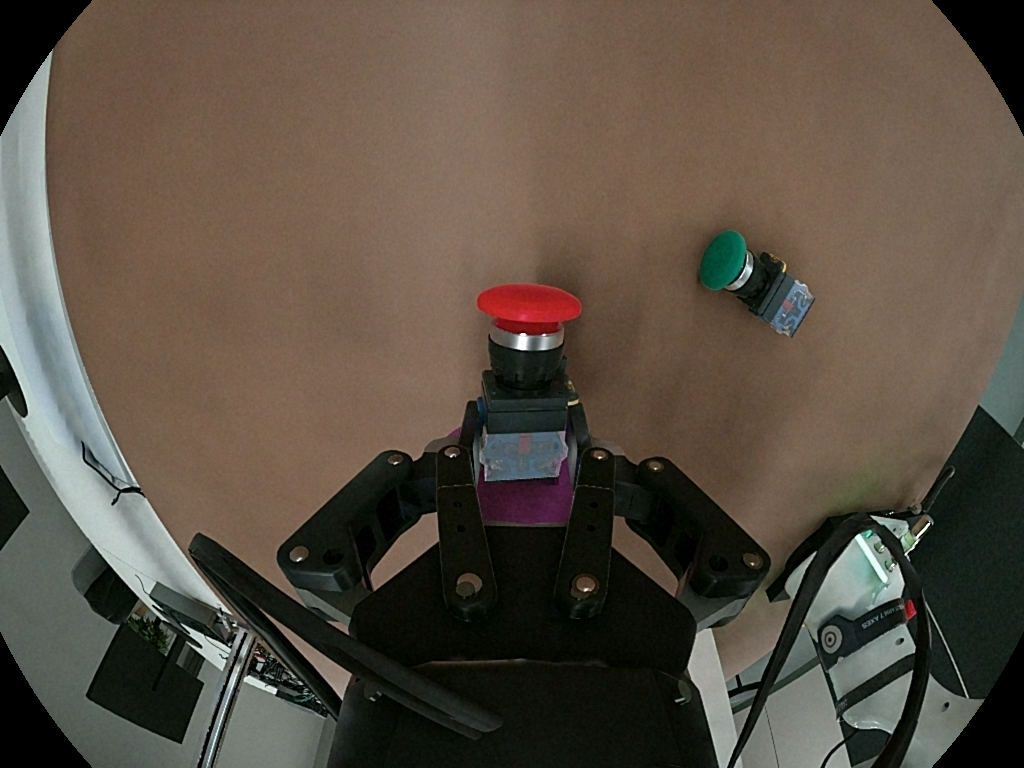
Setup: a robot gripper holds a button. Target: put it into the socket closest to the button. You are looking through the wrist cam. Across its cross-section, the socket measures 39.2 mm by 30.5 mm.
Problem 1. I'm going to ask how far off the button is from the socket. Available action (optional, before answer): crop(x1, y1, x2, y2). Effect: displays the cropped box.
crop(300, 170, 750, 620)
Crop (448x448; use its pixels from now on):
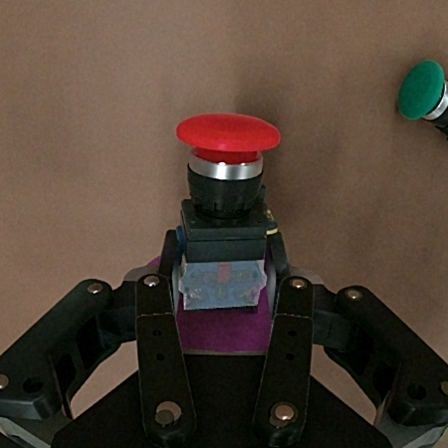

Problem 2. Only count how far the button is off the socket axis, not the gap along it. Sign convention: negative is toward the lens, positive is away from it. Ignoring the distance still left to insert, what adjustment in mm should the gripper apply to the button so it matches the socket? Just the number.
33.0

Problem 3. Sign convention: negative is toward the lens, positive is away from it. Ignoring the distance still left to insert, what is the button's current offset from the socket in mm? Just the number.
-33.0

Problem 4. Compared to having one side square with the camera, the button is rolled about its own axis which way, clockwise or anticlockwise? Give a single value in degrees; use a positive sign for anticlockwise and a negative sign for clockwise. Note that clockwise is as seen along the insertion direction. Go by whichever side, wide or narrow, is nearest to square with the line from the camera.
13

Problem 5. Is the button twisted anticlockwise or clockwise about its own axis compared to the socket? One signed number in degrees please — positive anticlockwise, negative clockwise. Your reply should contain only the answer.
11

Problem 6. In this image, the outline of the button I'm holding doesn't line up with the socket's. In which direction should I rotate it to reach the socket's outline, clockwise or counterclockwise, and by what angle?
Clockwise, 11°.

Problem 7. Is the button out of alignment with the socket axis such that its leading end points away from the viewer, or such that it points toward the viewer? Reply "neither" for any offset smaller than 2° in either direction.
Toward

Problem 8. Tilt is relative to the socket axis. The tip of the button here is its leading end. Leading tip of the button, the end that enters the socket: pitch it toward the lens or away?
Away

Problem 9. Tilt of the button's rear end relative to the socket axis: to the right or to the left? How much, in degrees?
Left, 1°

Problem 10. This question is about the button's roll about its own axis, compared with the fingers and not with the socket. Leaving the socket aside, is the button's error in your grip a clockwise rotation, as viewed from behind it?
No

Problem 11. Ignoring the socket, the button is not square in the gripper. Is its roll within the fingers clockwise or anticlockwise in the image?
Anticlockwise

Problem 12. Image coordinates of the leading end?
(215, 292)

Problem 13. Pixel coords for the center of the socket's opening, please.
(222, 293)

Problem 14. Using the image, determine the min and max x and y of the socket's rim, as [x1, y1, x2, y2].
[186, 274, 258, 314]

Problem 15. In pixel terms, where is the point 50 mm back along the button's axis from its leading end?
(223, 192)

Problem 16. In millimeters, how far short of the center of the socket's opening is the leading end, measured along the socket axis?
30.0 mm

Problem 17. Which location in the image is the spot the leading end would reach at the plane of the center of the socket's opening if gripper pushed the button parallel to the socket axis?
(211, 335)

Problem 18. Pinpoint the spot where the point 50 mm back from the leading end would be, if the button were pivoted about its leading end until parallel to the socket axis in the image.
(224, 196)
